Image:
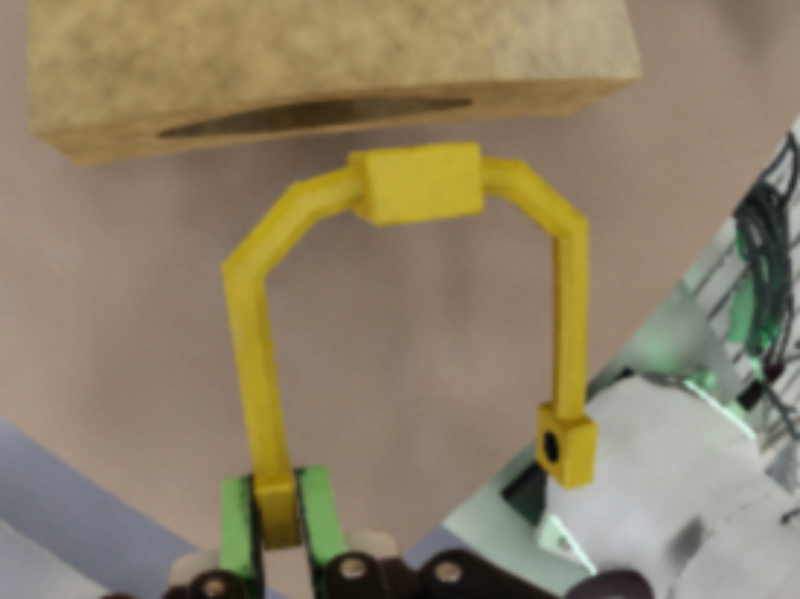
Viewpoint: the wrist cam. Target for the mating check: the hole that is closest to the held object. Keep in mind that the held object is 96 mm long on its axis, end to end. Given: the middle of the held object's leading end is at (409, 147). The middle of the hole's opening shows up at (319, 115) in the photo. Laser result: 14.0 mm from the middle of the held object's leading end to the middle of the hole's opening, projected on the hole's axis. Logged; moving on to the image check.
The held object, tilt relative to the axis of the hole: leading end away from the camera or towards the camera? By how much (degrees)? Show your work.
If it were straight, the held object would be seen about 79° from end-on
It's seen about 91° from end-on
Its tail end leans 91 - 79 = 12° away from the camera, so its leading end points towards the camera
So: Towards, 12°

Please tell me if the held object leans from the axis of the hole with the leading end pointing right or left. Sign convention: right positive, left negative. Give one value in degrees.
2

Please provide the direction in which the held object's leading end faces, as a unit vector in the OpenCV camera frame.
[-0.12, -0.97, -0.22]

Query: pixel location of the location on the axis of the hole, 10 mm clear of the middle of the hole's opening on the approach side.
(324, 152)

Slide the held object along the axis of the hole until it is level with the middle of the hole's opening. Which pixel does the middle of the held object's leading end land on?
(400, 90)

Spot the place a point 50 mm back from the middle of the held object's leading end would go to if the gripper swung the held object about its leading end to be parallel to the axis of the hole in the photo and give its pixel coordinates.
(438, 360)

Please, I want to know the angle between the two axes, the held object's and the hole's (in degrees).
12°
